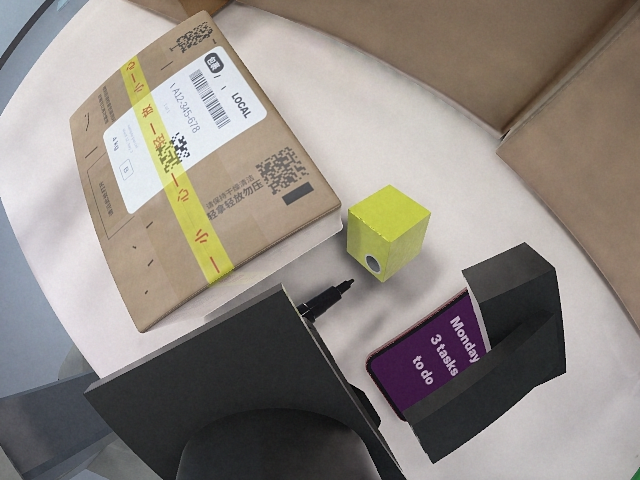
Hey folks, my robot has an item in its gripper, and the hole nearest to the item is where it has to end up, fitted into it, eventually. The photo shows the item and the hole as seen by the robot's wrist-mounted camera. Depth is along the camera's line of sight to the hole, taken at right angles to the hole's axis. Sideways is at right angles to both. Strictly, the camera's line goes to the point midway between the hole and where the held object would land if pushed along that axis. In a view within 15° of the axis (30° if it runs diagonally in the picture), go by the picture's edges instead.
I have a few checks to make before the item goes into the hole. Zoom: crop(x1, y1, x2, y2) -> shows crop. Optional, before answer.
crop(290, 210, 390, 310)
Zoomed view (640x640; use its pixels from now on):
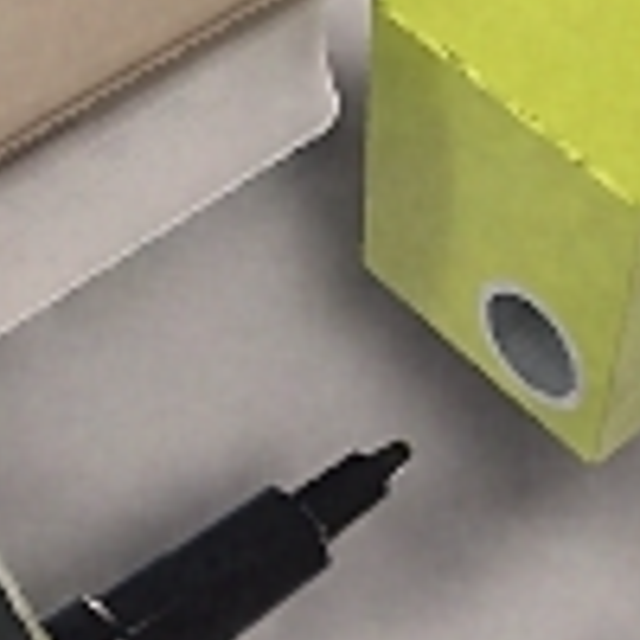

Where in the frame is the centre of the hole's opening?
[530, 345]

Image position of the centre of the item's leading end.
[411, 443]

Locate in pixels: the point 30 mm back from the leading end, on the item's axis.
[174, 616]

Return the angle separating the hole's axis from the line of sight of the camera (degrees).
61.6 deg

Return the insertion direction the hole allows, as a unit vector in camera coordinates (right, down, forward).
[0.78, -0.49, 0.39]

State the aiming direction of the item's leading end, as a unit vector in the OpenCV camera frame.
[0.78, -0.50, 0.38]

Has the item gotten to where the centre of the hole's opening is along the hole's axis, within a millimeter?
no

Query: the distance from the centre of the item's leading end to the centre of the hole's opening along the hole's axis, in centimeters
1.51 cm

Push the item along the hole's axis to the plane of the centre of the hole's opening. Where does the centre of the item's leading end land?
[520, 363]

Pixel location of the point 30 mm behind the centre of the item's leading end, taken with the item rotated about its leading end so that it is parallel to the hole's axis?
[173, 613]

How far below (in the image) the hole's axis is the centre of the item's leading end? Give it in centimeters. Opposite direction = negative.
0.08

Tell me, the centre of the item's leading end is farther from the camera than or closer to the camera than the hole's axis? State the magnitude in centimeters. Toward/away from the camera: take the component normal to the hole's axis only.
farther, 0.40 cm

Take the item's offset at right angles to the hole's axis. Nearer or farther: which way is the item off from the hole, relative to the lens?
Farther

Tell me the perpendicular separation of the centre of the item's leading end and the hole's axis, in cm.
0.41 cm
